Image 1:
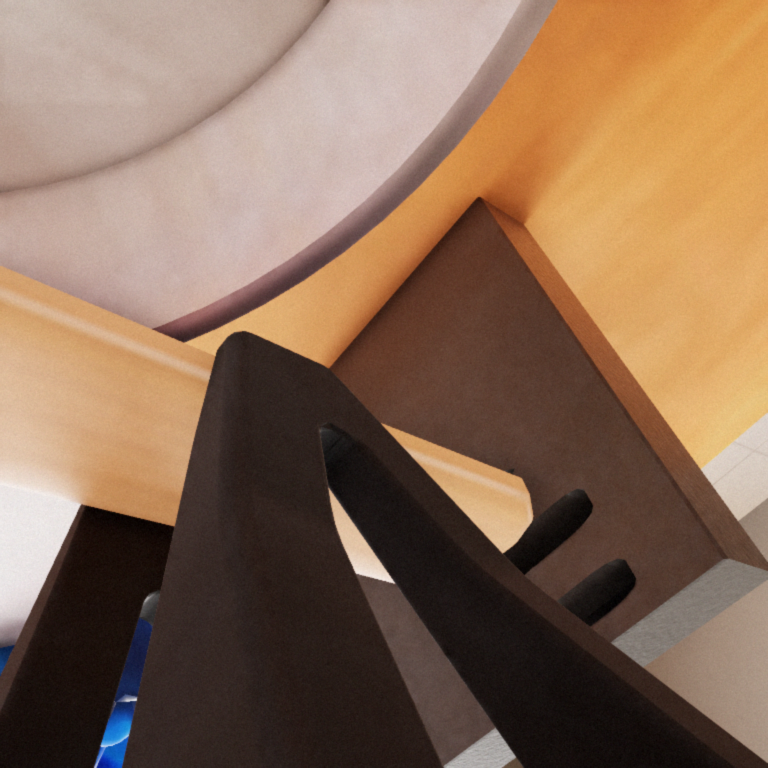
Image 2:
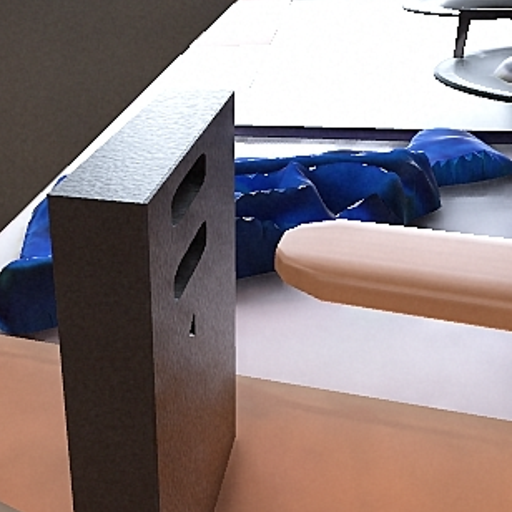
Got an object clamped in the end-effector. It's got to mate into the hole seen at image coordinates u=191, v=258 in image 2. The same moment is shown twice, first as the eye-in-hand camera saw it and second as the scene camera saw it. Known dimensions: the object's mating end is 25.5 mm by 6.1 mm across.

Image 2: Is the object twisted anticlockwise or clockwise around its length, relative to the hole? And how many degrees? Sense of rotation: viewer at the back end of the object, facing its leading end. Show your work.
Across its leading end, its midline runs from (280, 237) to (280, 262)
Matched to the hole, that would run from (280, 238) to (280, 262)
So it's rolled about 2° clockwise
Answer: 2 degrees clockwise
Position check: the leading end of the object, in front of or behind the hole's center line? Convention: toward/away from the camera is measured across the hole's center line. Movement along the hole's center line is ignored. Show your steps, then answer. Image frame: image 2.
Image 2: leading end at (280, 250), hole at (191, 258)
Image 1: leading end at (495, 544), hole at (534, 543)
Let g be the gap along the axis, d the offset away from image 2's camera, and s the offset downward in image 2
s ≈ -3.5 mm
In image 2 it looks 14.5 mm out along the axis: 0.98 g + 0.21 d = 14.5
In image 1 it looks 5.8 mm out along the axis: 0.63 g + 0.73 d + 0.28 s = 5.8
Solving: g = 15.7 mm, d = -4.3 mm
Answer: In front
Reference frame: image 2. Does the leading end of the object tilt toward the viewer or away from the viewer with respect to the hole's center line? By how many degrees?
4 degrees away
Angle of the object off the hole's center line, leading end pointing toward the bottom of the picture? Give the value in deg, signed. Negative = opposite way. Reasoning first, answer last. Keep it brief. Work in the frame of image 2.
Leading end at (280, 250)
20 mm back along its center line: (416, 265)
If it were straight, that would be at (416, 265)
The difference has a component of 0.5 px toward the top of the picture
At about 6.34 px/mm, that's 0.5 / 6.34 = 0.1 mm
Its back end leans asin(0.1 / 20) = 0° that way
Answer: 0
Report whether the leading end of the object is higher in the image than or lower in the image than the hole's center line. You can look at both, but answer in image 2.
Higher
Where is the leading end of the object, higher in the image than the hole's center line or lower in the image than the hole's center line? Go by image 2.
Higher
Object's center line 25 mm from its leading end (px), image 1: (388, 514)
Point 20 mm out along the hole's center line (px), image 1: (457, 522)
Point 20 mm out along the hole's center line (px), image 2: (308, 273)
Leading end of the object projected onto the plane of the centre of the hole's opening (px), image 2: (188, 239)
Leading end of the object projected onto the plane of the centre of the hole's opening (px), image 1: (555, 559)
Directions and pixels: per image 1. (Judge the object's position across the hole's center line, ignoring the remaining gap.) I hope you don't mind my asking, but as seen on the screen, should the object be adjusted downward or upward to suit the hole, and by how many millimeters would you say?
Upward, 1.8 mm
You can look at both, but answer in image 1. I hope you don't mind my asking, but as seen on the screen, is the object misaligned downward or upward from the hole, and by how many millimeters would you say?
Downward, 1.8 mm
